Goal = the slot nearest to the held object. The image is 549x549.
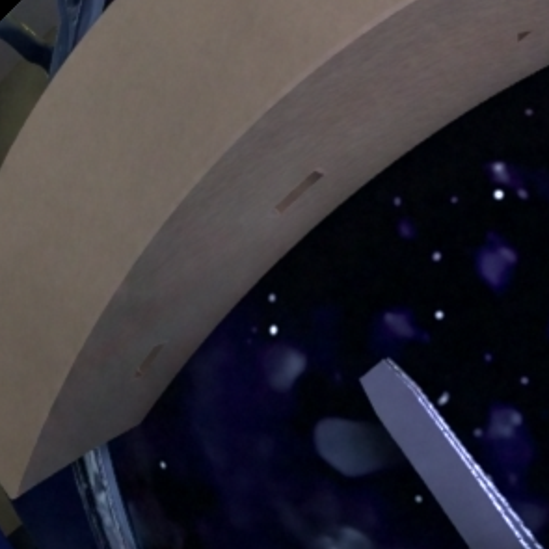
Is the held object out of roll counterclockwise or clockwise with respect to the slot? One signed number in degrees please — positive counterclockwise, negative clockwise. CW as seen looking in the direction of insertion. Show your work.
Across its leading end, its midline runs from (361, 379) to (387, 357)
Matched to the slot, that would run from (359, 380) to (388, 357)
So it's rolled about 10° counterclockwise
Final answer: +10
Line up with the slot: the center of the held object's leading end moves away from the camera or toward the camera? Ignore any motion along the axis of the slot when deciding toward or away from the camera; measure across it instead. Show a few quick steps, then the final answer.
Leading end at (374, 368), slot at (296, 193)
Gap along the axis ≈ 30.0 mm
Pushed straight in, it lands at (265, 229)
Its miss has a component of 9.7 px away from the camera
Scale that way ≈ 2.32 px/mm
Offset = 9.7 / 2.32 = 4.2 mm
Final answer: Toward
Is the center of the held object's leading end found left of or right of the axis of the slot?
Left
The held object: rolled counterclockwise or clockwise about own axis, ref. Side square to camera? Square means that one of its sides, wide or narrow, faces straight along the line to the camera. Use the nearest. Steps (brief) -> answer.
Across its leading end, its midline runs from (361, 379) to (387, 357)
Square to the camera, that would run from (358, 380) to (389, 357)
So it's rolled about 30° counterclockwise
Final answer: Counterclockwise
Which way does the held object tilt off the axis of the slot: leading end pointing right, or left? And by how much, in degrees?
1° right
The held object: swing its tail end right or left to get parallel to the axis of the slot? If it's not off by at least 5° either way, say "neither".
neither
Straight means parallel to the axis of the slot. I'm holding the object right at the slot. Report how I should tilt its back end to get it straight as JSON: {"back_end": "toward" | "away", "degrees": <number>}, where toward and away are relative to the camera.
{"back_end": "away", "degrees": 5}
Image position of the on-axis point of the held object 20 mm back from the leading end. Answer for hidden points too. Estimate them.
(447, 469)
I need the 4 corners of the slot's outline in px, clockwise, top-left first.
(268, 213), (314, 170), (324, 174), (279, 215)
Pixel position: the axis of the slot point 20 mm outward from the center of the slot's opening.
(370, 288)
